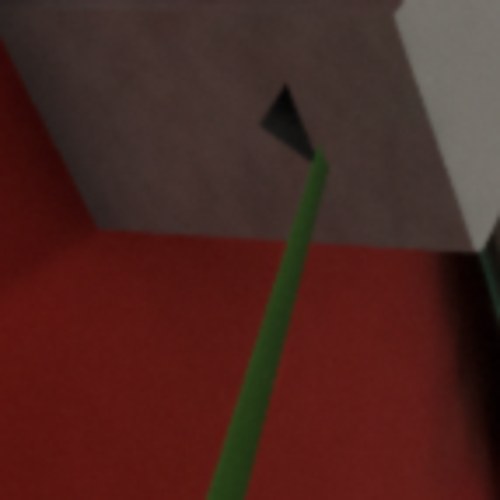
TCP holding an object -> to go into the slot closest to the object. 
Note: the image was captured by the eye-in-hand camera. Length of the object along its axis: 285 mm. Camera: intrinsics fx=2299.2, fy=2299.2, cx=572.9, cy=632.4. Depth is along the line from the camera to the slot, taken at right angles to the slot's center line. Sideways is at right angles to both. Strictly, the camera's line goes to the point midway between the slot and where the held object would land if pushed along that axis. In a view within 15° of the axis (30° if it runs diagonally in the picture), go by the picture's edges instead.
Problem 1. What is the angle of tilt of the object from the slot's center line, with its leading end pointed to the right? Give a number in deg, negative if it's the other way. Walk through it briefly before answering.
Leading end at [320, 155]
20 mm back along its center line: [247, 404]
If it were straight, that would be at [178, 406]
The difference has a component of 57.9 px to the right
At about 19.24 px/mm, that's 57.9 / 19.24 = 3.0 mm
Its rear end leans asin(3.0 / 20) = 9° that way, so its leading end points to the left
So: -9
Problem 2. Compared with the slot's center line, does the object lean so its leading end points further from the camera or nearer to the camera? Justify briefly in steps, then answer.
If it were straight, the object would be seen about 49° from end-on
It's seen about 42° from end-on
Its rear end leans 49 - 42 = 7° nearer to the camera, so its leading end points further from the camera
So: further
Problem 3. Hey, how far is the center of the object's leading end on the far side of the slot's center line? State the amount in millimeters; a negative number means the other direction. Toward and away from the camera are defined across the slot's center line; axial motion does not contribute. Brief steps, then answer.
Leading end at [320, 155], slot at [281, 126]
Gap along the axis ≈ 3.5 mm
Pushed straight in, it lands at [343, 114]
Its miss has a component of 41.9 px nearer to the camera
Scale that way ≈ 11.2 px/mm
Offset = 41.9 / 11.2 = 3.7 mm
So: -3.7
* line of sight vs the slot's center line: 49°
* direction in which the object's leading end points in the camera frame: [0.12, -0.78, 0.61]
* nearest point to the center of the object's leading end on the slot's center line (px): [258, 165]
